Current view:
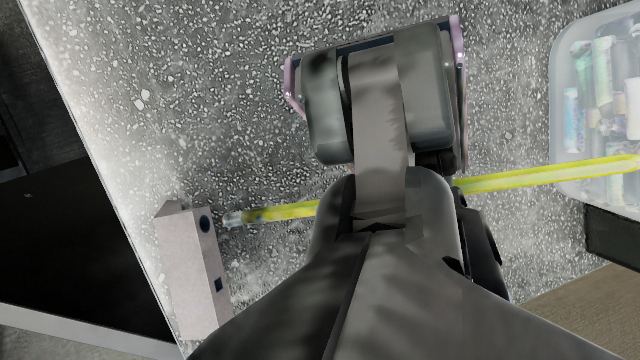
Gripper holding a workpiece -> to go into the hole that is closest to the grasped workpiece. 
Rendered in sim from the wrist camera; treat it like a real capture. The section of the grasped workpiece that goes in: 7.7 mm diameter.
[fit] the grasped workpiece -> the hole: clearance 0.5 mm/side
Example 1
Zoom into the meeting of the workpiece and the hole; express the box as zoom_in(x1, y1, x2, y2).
zoom_in(170, 170, 290, 290)
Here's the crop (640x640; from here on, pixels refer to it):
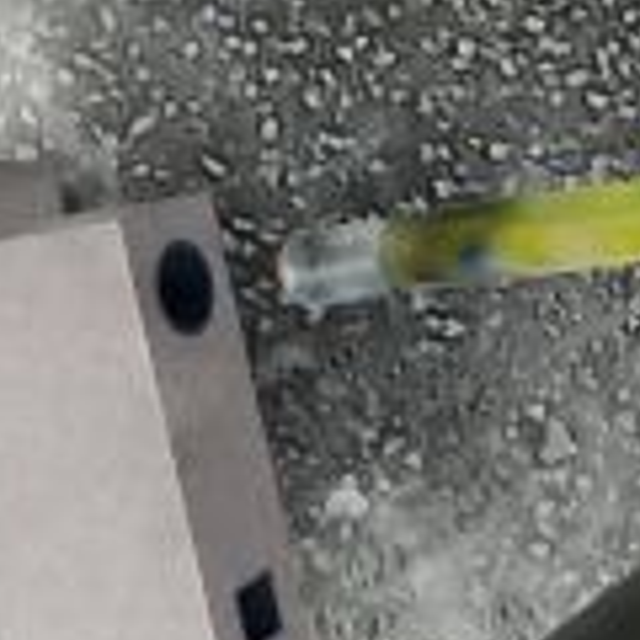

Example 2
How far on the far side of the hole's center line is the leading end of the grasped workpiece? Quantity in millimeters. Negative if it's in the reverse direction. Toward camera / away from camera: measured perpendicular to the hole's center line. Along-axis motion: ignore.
-5.5

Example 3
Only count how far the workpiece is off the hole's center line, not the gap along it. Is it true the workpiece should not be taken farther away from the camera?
No
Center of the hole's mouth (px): (185, 288)
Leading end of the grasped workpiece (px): (293, 274)
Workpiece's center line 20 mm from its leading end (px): (480, 247)
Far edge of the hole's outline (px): (210, 284)
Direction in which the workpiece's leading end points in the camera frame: [-0.95, 0.15, 0.26]
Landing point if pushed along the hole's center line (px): (153, 297)
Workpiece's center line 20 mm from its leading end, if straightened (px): (477, 242)
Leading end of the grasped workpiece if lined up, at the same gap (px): (322, 265)
